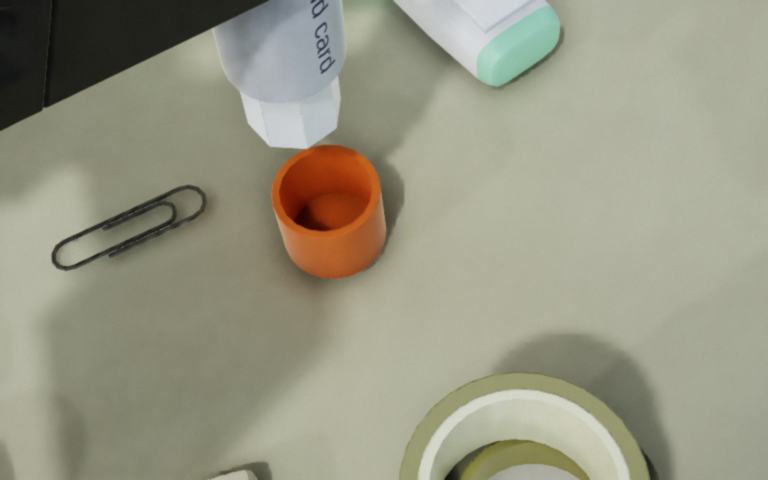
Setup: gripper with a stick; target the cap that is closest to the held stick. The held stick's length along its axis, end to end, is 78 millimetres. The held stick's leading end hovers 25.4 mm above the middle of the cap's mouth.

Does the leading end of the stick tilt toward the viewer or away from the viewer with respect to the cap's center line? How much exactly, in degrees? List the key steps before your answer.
If it were straight, the stick would be seen about 36° from end-on
It's seen about 35° from end-on
Its tail end leans 36 - 35 = 1° toward the viewer, so its leading end points away from the viewer
So: away, 1°

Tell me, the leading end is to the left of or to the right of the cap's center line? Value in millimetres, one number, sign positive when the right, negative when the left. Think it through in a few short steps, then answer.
Leading end at (294, 110), cap at (325, 190)
Gap along the axis ≈ 25.4 mm
Pushed straight in, it lands at (312, 184)
Its miss has a component of 11.3 px to the left
Scale that way ≈ 5.1 px/mm
Offset = 11.3 / 5.1 = 2.2 mm
So: -2.2

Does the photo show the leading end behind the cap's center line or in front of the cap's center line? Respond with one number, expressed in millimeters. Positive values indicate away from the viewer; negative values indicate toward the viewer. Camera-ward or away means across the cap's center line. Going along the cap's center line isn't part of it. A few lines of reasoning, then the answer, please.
Leading end at (294, 110), cap at (325, 190)
Gap along the axis ≈ 25.4 mm
Pushed straight in, it lands at (312, 184)
Its miss has a component of 8.2 px away from the viewer
Scale that way ≈ 4.34 px/mm
Offset = 8.2 / 4.34 = 1.9 mm
So: 1.9
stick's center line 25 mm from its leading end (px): (277, 18)
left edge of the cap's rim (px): (279, 200)
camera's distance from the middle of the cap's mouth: 21.5 cm
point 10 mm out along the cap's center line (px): (319, 162)
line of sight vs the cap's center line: 32°
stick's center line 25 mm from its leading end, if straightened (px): (272, 17)
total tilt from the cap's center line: 2°
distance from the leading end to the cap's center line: 2.9 mm
